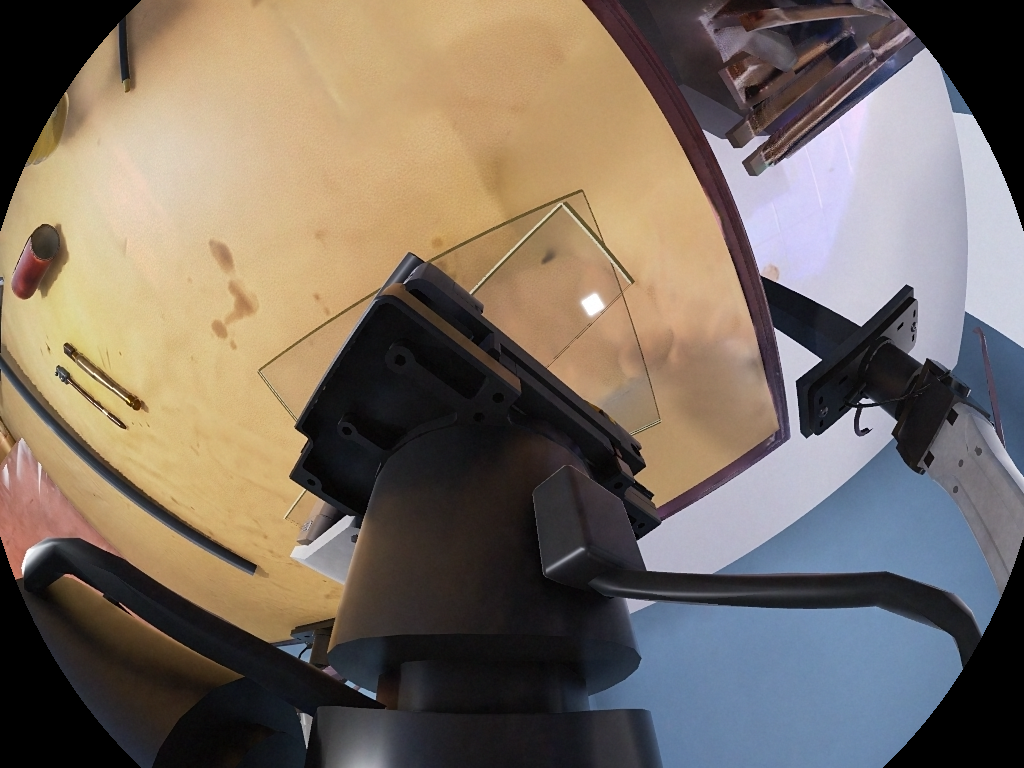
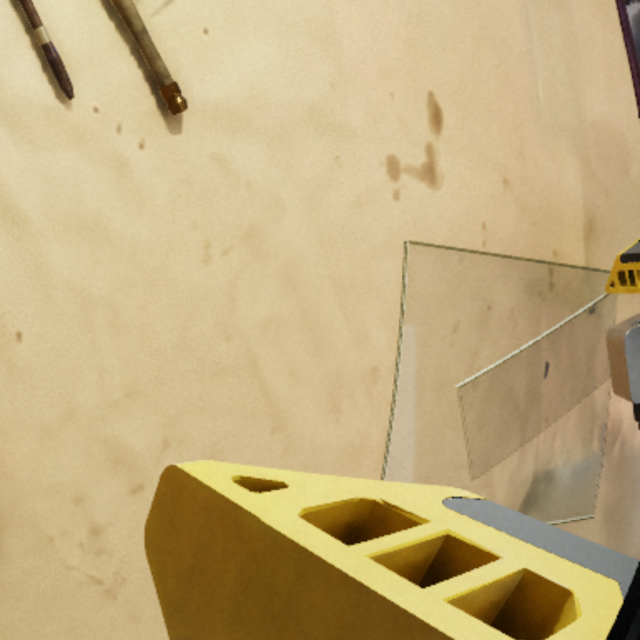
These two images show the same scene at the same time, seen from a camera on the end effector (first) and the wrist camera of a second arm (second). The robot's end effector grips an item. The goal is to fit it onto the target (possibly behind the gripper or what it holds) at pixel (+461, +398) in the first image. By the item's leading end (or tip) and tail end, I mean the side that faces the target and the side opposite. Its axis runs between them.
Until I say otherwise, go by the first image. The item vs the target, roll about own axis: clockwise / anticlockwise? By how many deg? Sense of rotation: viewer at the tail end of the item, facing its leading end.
Anticlockwise, 20°

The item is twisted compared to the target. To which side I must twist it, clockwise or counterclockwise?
Clockwise

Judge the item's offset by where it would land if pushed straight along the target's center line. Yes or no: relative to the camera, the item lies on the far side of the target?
No

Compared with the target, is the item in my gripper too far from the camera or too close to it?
It's too close to the camera.

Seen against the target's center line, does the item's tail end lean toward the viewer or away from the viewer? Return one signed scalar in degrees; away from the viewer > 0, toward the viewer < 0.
-4

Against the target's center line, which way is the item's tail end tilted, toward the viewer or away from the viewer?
Toward
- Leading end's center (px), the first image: [419, 427]
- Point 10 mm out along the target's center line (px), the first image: [460, 406]
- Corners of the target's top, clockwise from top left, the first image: [256, 370], [582, 187], [661, 422], [393, 526]
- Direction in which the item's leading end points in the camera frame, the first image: [-0.09, -0.44, 0.90]
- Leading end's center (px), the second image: [580, 357]
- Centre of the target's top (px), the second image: [518, 396]
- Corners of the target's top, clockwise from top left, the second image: [404, 239], [617, 271], [593, 518], [368, 547]
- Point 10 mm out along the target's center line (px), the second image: [529, 397]
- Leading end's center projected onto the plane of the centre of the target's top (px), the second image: [515, 357]
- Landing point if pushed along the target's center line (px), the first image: [431, 374]

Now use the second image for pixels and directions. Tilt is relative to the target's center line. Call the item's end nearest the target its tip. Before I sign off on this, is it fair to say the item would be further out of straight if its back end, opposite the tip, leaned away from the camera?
Yes

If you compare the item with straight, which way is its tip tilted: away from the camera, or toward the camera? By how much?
Toward the camera, 2 degrees

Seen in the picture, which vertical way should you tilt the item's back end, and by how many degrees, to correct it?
Down, 3°

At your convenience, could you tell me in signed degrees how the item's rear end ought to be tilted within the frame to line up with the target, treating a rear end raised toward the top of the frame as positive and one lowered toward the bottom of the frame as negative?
-3°
